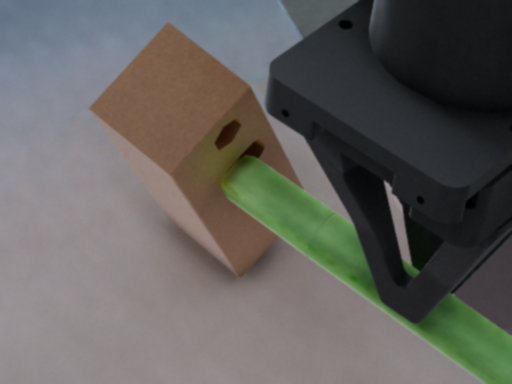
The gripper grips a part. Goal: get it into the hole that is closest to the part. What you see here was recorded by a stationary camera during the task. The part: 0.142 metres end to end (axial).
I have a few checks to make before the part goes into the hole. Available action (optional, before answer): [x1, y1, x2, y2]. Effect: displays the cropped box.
[170, 80, 380, 290]
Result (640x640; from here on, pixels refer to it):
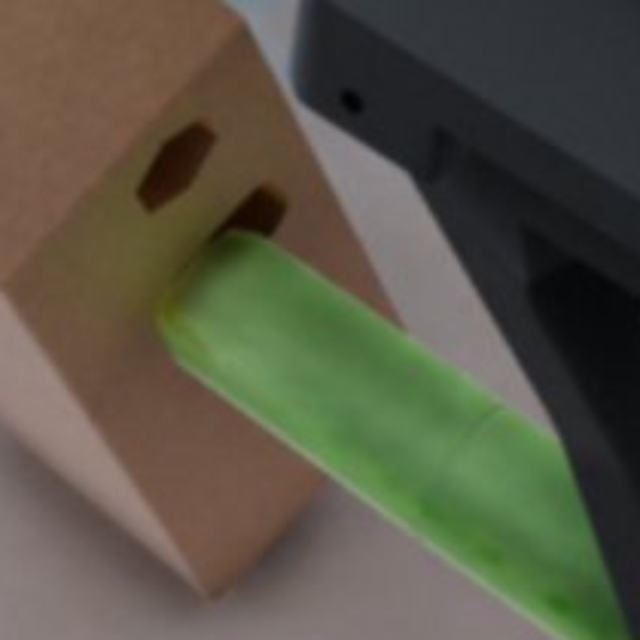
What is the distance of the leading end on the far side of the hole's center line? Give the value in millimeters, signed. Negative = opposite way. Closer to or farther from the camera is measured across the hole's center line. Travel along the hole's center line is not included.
-4.0
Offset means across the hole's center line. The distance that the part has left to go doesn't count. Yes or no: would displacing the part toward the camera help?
No
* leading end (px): (193, 280)
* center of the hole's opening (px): (227, 252)
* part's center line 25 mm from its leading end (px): (372, 407)
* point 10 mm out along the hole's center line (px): (295, 307)
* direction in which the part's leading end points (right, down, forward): [-0.75, -0.53, 0.40]
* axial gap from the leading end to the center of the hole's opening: 0.7 mm
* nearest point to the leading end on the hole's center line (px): (231, 255)
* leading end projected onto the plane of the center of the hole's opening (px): (188, 276)
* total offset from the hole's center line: 6.1 mm
